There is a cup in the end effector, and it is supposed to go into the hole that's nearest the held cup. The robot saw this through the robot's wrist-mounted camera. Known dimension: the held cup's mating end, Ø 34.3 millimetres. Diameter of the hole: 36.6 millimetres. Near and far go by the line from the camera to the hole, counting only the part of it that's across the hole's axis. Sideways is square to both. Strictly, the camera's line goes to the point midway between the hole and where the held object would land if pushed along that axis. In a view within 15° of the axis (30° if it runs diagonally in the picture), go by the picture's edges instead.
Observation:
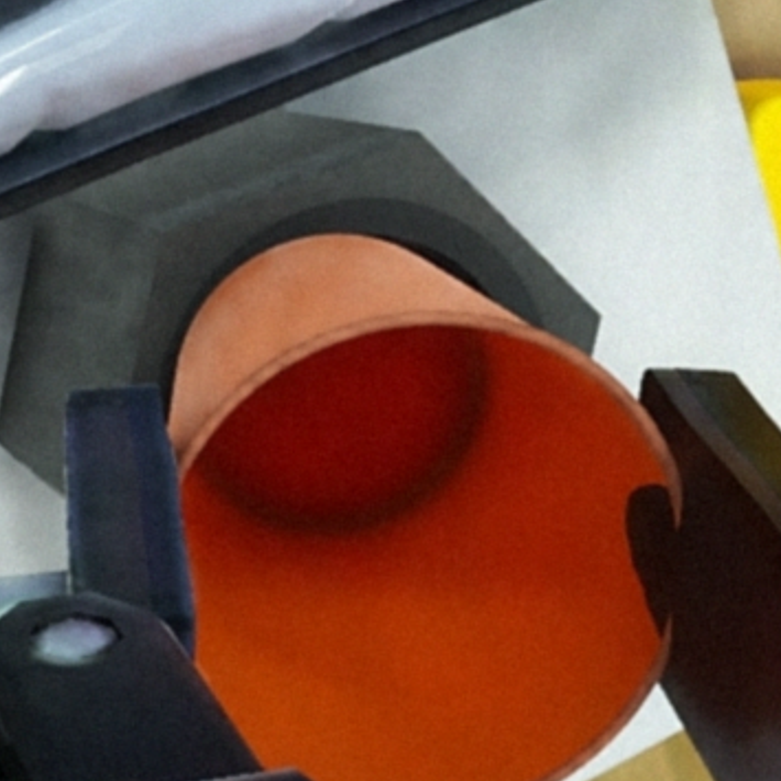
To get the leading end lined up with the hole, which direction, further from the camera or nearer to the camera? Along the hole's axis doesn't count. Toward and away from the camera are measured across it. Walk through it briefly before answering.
Leading end at (329, 383), hole at (358, 415)
Gap along the axis ≈ 6.8 mm
Pushed straight in, it lands at (302, 371)
Its miss has a component of 69.6 px nearer to the camera
Scale that way ≈ 9.05 px/mm
Offset = 69.6 / 9.05 = 7.7 mm
Answer: further

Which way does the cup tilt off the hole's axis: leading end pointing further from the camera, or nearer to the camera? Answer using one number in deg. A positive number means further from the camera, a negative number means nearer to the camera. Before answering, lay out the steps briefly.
Leading end at (329, 383)
50 mm back along its center line: (421, 570)
If it were straight, that would be at (593, 499)
The difference has a component of 113.5 px nearer to the camera
At about 11.62 px/mm, that's 113.5 / 11.62 = 9.8 mm
Its back end leans asin(9.8 / 50) = 11° that way, so its leading end points further from the camera
Answer: 11

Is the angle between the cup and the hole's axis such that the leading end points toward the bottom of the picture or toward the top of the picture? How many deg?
up, 12°
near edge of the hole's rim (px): (204, 346)
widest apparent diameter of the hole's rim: 364 px
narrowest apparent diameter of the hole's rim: 324 px
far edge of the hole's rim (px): (504, 480)
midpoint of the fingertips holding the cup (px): (387, 488)
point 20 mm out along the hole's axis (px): (447, 456)
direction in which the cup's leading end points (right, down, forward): [-0.04, -0.29, 0.96]
